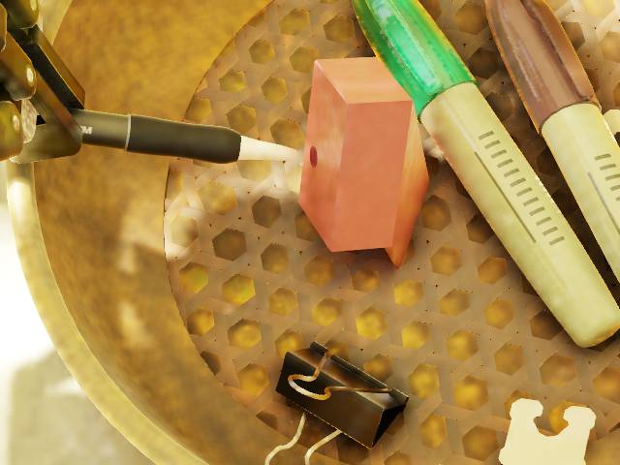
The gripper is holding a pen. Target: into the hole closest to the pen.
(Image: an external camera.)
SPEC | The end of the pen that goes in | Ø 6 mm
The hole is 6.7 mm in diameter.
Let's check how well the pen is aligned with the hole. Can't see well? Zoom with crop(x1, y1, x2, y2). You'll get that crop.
crop(200, 80, 340, 220)
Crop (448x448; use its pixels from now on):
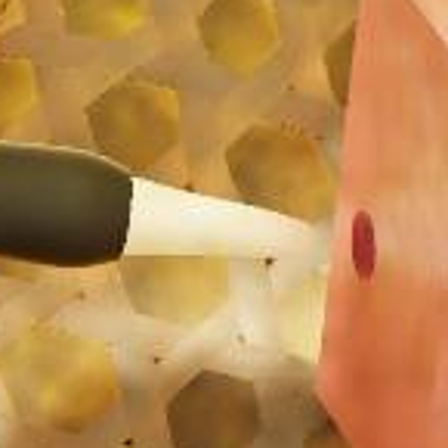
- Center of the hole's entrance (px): [363, 245]
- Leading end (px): [308, 239]
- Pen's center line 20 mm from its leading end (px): [94, 211]
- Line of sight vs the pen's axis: 78 degrees
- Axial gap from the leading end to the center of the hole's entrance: 4.6 mm
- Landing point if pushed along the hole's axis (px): [355, 236]
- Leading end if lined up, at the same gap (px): [315, 248]
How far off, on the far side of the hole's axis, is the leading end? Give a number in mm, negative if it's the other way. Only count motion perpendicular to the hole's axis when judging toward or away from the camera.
2.0
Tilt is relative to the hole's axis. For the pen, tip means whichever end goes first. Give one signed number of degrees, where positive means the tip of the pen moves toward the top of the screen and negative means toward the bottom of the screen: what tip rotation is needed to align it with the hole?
11
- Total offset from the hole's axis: 2.1 mm
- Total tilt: 13 degrees
